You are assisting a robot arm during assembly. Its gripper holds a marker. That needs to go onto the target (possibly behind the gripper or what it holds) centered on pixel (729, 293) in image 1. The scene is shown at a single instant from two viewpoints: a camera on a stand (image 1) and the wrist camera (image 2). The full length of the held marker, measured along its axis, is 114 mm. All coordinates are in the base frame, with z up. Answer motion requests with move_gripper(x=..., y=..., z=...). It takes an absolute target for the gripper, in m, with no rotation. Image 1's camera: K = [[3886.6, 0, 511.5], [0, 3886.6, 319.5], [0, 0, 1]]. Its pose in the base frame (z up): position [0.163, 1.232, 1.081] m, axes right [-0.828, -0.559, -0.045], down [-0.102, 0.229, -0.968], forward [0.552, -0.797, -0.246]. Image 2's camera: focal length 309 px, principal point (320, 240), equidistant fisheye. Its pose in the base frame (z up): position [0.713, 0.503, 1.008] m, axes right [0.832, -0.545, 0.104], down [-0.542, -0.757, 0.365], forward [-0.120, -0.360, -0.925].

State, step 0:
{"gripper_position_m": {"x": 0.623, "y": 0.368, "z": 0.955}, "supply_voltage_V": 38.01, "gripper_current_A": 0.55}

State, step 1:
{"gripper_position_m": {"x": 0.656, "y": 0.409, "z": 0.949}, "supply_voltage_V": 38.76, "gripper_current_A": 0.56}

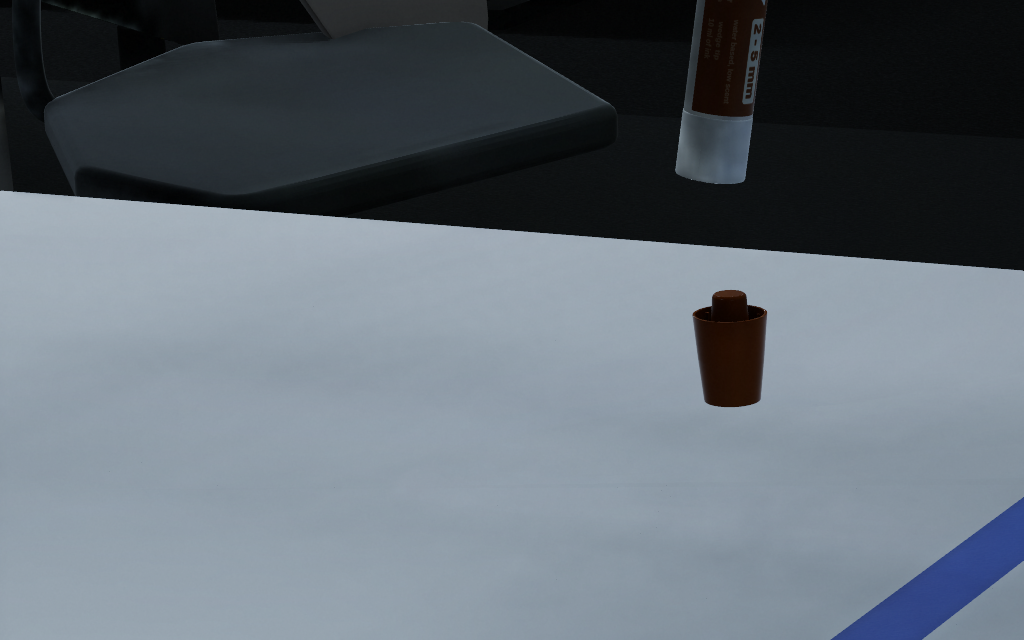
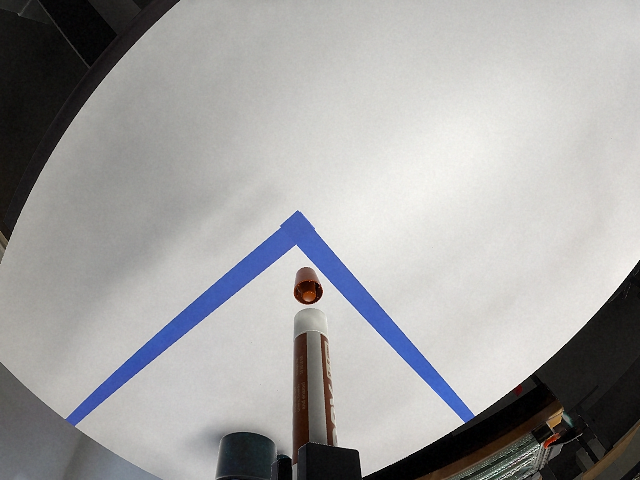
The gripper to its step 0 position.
move_gripper(x=0.623, y=0.368, z=0.955)
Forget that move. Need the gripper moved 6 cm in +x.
move_gripper(x=0.716, y=0.409, z=0.949)
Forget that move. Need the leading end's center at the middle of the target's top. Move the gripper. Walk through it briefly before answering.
Now at {"x": 0.656, "y": 0.409, "z": 0.949}
Move by {"x": -0.002, "y": -0.005, "z": -0.031}
x: 0.656 - 0.002 = 0.654
y: 0.409 - 0.005 = 0.404
z: 0.949 - 0.031 = 0.918
=> move_gripper(x=0.654, y=0.404, z=0.918)
